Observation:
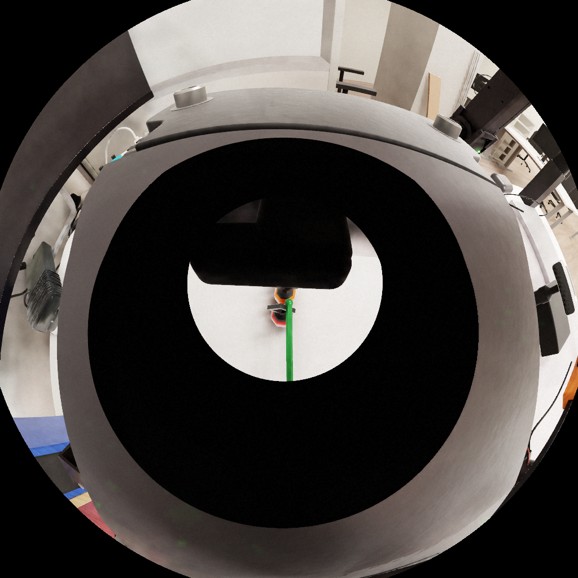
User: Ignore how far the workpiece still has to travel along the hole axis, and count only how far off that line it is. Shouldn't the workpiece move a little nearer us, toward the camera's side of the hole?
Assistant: No

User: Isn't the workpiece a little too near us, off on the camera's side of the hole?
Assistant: Yes

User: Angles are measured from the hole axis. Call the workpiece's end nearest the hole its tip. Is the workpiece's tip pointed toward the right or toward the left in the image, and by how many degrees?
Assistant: Toward the left, 7.6°

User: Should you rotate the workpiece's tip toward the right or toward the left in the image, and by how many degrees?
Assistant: Toward the right, 7.6°

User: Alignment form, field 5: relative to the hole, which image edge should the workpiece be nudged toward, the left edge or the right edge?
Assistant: Left edge
